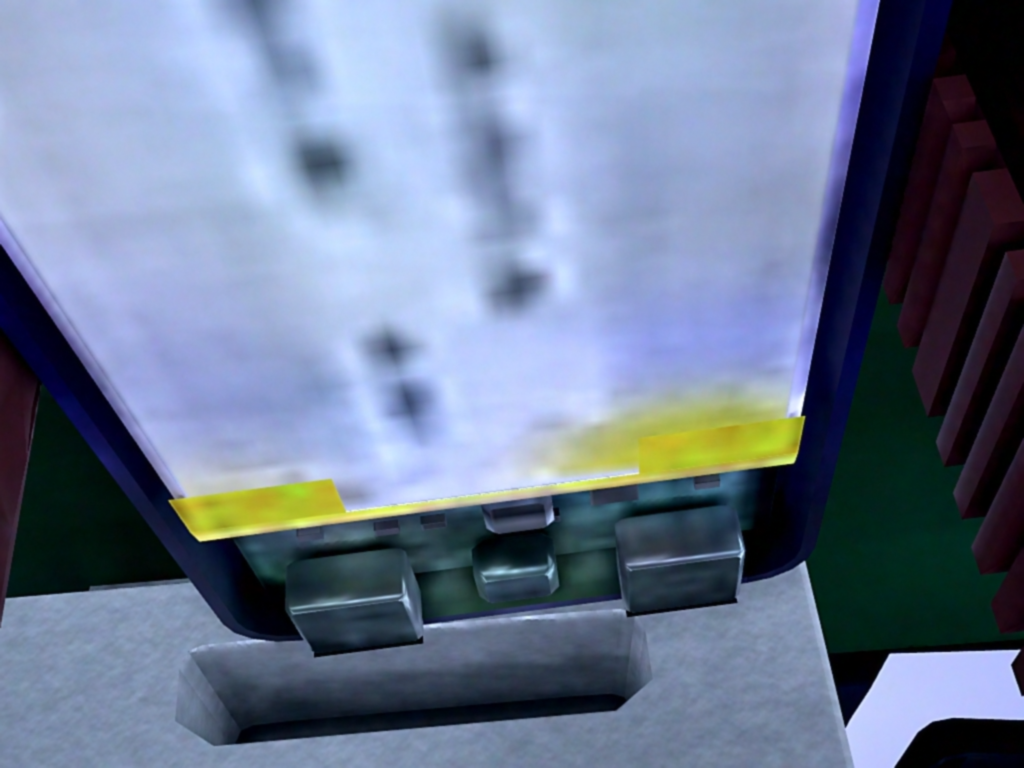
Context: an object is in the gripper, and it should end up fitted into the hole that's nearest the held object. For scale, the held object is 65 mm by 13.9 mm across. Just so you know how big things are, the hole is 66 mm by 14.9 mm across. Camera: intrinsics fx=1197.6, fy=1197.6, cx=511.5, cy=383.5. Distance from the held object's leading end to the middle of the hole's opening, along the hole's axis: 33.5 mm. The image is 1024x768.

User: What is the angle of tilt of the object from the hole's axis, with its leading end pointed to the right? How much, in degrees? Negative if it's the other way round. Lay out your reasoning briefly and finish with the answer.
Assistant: Leading end at (519, 583)
50 mm back along its center line: (463, 322)
If it were straight, that would be at (504, 320)
The difference has a component of 39.7 px to the left
At about 12.33 px/mm, that's 39.7 / 12.33 = 3.2 mm
Its tail end leans asin(3.2 / 50) = 4° that way, so its leading end points to the right
Answer: 4

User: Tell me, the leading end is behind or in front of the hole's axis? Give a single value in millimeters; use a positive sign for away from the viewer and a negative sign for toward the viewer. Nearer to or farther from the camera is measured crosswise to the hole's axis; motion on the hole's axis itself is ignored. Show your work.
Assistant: Leading end at (519, 583), hole at (413, 675)
Gap along the axis ≈ 33.5 mm
Pushed straight in, it lands at (526, 686)
Its miss has a component of 31.1 px toward the viewer
Scale that way ≈ 6.92 px/mm
Offset = 31.1 / 6.92 = 4.5 mm
Answer: -4.5

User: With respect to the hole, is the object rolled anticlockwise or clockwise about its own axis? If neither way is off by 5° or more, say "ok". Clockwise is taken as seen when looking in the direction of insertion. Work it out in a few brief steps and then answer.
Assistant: Across its leading end, its midline runs from (269, 616) to (773, 550)
Matched to the hole, that would run from (269, 612) to (774, 554)
So it's rolled about 1° anticlockwise
Answer: ok

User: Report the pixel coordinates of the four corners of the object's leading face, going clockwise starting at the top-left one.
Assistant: (270, 570), (762, 506), (784, 597), (268, 663)

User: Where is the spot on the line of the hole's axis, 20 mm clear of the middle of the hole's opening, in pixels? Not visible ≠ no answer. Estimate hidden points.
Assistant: (398, 618)

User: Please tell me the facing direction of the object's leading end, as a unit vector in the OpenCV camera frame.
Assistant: [0.10, 0.56, 0.82]

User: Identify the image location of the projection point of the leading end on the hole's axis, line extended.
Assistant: (385, 571)
